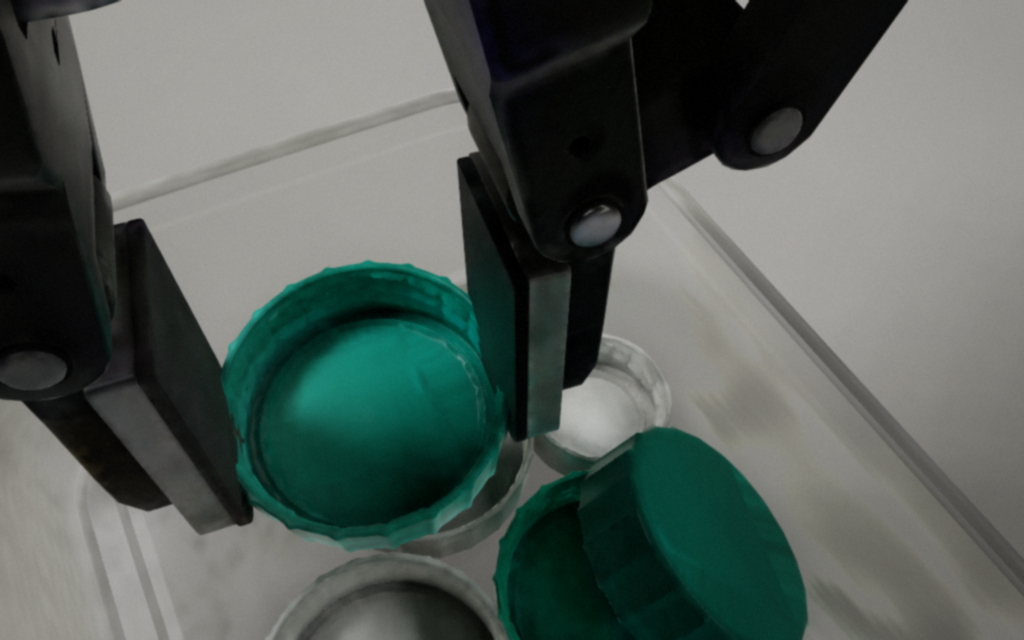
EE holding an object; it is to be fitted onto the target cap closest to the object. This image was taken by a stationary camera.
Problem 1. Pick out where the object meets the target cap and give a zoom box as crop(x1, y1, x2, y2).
crop(80, 160, 560, 640)
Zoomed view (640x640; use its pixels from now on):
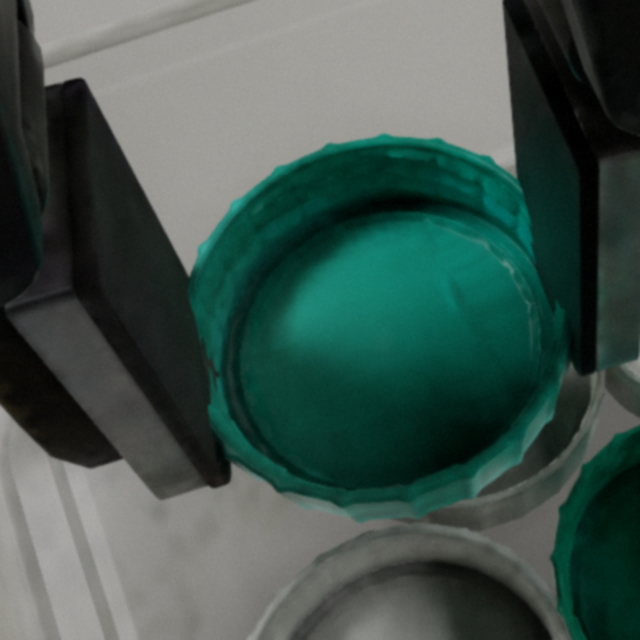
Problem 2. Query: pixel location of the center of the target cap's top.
[459, 361]
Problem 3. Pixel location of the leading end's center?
[393, 345]
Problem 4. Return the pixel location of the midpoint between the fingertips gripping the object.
[393, 343]
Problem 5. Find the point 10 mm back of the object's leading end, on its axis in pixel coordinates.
[382, 309]
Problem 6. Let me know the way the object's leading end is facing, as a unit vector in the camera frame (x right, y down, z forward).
[-0.04, 0.49, 0.87]
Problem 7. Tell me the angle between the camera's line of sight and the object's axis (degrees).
24 degrees
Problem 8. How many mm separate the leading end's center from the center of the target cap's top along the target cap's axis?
21 mm
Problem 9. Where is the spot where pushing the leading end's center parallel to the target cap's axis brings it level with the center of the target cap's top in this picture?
[407, 420]
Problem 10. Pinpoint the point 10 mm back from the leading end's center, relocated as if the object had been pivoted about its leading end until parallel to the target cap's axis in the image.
[385, 301]
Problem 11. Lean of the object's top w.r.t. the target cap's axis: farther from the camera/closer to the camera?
Closer
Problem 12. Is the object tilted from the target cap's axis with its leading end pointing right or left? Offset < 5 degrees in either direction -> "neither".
neither
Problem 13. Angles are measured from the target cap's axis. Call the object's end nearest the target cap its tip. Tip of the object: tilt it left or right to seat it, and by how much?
Left by 2°
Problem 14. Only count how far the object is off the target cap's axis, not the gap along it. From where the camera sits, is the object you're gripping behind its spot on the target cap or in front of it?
In front
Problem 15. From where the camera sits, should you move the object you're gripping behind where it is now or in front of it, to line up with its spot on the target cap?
Behind
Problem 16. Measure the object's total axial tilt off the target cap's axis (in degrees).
5 degrees
